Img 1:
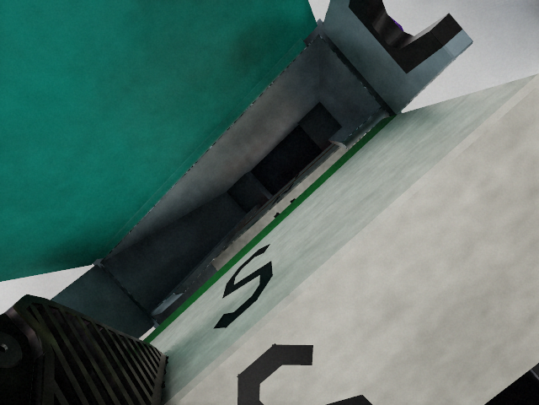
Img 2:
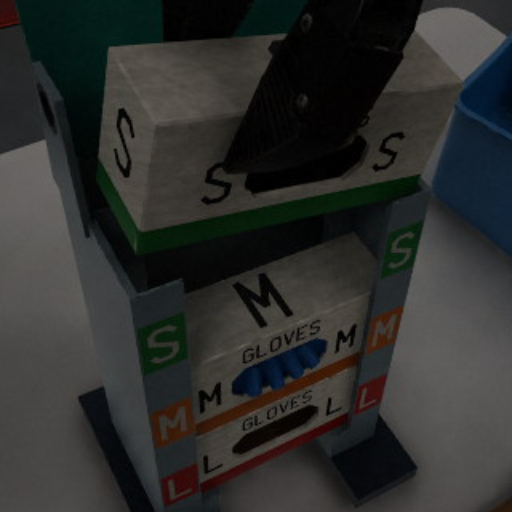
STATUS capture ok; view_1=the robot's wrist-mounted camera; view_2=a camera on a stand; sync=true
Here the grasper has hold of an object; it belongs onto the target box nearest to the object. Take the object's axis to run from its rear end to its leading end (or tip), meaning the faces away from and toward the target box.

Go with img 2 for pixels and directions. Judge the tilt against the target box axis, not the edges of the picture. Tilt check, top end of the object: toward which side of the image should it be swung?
Left
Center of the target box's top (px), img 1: [300, 225]
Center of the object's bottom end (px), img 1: [288, 276]
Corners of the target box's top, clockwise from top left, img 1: [208, 262], [362, 125], [410, 180], [249, 306]
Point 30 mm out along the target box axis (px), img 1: [296, 240]
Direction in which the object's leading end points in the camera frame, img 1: [-0.02, -0.17, 0.99]
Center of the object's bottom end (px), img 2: [266, 188]
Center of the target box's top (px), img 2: [262, 299]
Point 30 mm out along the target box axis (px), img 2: [263, 260]
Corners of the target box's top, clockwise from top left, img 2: [115, 318], [354, 229], [397, 282], [150, 385]
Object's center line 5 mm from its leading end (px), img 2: [268, 180]
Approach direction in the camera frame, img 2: [-0.10, 0.66, 0.74]
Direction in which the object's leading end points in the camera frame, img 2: [-0.29, 0.65, 0.70]
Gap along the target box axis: 77.2 mm
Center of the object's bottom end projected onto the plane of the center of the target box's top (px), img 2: [263, 298]
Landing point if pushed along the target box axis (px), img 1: [300, 224]
